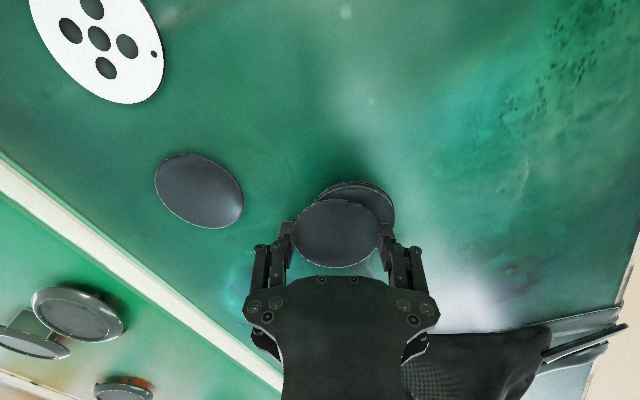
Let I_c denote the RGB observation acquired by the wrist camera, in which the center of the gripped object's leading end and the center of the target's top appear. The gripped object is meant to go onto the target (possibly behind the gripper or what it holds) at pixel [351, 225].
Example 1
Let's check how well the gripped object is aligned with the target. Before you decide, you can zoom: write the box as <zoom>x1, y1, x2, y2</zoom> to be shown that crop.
<zoom>280, 130, 460, 310</zoom>
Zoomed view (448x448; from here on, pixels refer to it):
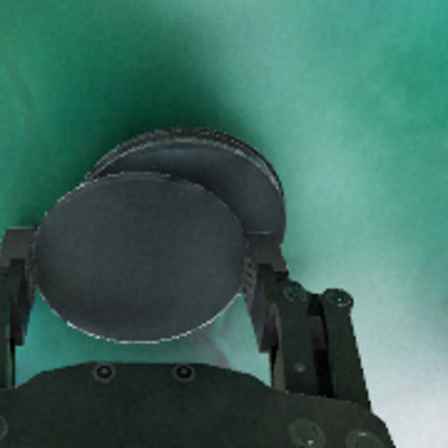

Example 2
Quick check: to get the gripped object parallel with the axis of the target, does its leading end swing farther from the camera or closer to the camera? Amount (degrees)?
closer, 1 deg

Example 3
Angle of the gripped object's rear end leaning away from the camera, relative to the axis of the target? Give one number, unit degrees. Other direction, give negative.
-1

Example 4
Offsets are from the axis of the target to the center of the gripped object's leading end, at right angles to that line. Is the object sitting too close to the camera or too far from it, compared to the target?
Too far

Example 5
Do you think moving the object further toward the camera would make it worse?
No
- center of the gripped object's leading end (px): [138, 262]
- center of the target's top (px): [177, 237]
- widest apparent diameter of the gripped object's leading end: 215 px
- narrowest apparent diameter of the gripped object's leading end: 164 px
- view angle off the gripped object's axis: 41 deg
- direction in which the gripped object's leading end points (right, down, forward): [0.03, -0.53, 0.85]
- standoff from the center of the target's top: 4.1 mm
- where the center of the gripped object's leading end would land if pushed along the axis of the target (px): [138, 252]
